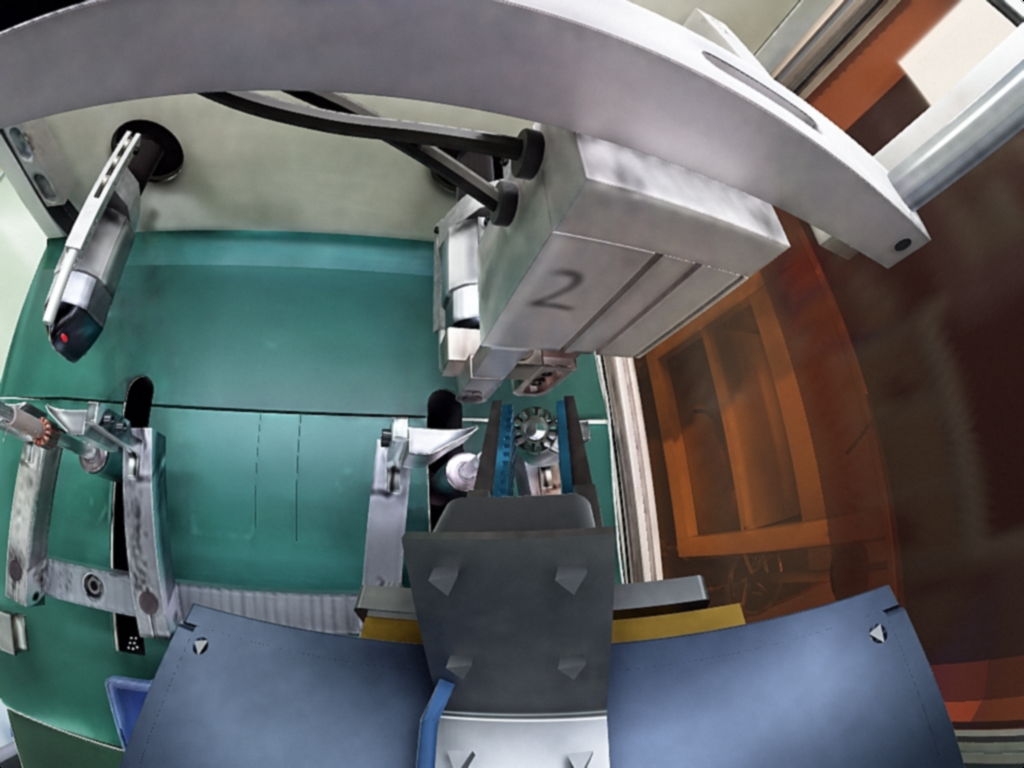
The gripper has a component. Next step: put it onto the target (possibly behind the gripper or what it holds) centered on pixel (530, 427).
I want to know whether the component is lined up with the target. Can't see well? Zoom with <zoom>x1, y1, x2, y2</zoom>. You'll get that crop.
<zoom>510, 370, 610, 470</zoom>
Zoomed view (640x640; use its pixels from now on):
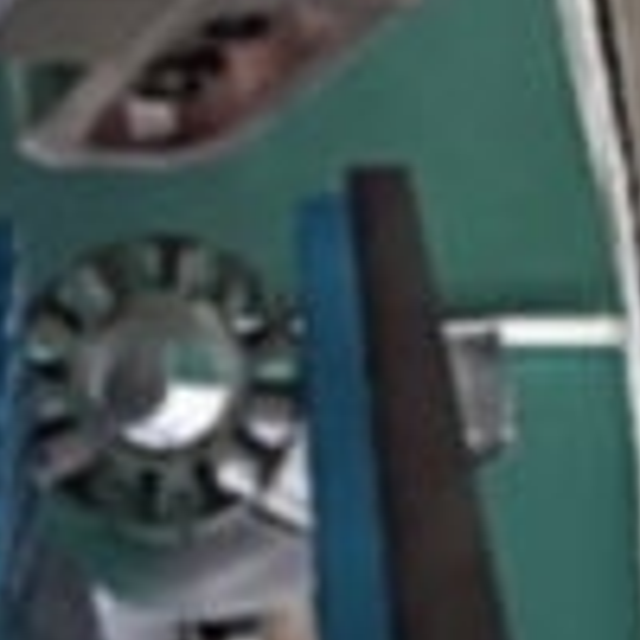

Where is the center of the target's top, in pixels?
(128, 365)

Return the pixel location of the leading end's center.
(164, 404)

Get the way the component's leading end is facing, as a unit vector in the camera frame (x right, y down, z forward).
[0.08, 0.25, 0.96]

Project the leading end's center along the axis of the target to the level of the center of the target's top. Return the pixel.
(136, 423)

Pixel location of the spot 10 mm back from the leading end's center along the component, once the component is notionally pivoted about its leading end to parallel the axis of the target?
(226, 364)

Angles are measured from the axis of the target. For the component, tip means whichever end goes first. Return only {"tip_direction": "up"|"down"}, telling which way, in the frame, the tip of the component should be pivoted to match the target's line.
{"tip_direction": "down"}

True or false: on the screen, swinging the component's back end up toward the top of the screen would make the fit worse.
False

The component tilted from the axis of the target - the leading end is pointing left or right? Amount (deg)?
right, 23 degrees

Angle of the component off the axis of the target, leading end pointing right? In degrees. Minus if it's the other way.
23

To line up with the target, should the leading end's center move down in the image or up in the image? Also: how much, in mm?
up, 3.8 mm

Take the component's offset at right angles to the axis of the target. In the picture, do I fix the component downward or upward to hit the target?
Fix it upward in the picture.
